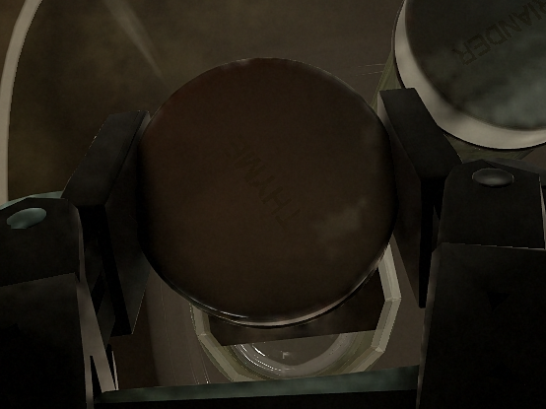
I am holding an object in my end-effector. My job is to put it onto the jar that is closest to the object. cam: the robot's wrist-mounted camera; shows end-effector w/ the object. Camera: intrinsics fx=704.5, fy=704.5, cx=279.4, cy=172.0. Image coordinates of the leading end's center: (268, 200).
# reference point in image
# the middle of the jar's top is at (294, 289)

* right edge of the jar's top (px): (400, 289)
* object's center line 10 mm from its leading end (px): (264, 188)
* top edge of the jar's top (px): (294, 185)
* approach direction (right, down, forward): [0.01, 0.23, 0.97]
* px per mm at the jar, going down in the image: 5.7
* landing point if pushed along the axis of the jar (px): (268, 204)
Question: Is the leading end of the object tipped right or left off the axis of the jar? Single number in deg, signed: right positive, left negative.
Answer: +2
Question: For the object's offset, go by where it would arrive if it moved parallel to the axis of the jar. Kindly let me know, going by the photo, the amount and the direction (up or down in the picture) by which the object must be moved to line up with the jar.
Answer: Down, 15 mm
